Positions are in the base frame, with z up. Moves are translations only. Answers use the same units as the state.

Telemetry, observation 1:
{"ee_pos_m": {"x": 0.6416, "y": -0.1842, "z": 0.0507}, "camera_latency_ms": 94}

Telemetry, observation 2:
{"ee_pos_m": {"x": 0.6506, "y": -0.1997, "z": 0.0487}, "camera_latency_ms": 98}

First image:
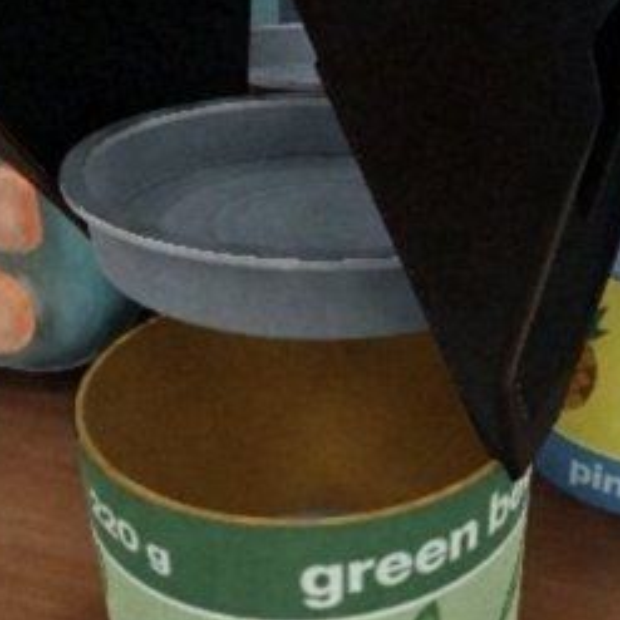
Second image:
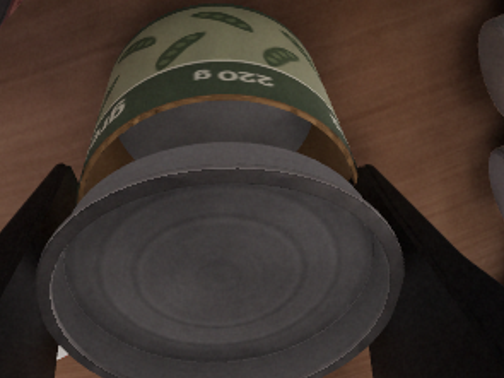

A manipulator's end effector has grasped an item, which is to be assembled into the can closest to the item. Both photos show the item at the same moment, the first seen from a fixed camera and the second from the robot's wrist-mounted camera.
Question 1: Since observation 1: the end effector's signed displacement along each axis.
{"x": 0.0090, "y": -0.0155, "z": -0.0020}
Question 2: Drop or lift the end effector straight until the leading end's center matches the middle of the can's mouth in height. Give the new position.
{"x": 0.6506, "y": -0.1997, "z": 0.0289}
